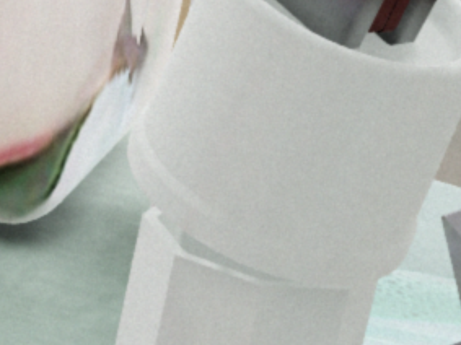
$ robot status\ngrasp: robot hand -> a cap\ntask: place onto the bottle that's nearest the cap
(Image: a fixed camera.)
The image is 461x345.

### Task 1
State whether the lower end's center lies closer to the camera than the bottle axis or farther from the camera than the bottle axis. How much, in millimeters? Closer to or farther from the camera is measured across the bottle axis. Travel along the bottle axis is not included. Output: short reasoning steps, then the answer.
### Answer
Lower end at (263, 203), bottle at (262, 237)
Gap along the axis ≈ 5.3 mm
Pushed straight on, it lands at (253, 249)
Its miss has a component of 13.7 px closer to the camera
Scale that way ≈ 3.54 px/mm
Offset = 13.7 / 3.54 = 3.9 mm
So: 3.9 mm closer

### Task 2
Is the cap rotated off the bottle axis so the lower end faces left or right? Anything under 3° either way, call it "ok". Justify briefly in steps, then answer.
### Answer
Lower end at (263, 203)
10 mm back along its center line: (298, 125)
If it were straight, that would be at (283, 115)
The difference has a component of 16.1 px right
At about 9.73 px/mm, that's 16.1 / 9.73 = 1.7 mm
Its rear end leans asin(1.7 / 10) = 10° that way, so its lower end points left
So: left

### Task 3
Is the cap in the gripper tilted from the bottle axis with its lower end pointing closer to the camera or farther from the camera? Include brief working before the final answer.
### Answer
If it were straight, the cap would be seen about 69° from end-on
It's seen about 62° from end-on
Its rear end leans 69 - 62 = 7° closer to the camera, so its lower end points farther from the camera
So: farther
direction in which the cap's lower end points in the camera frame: [-0.33, 0.85, 0.42]
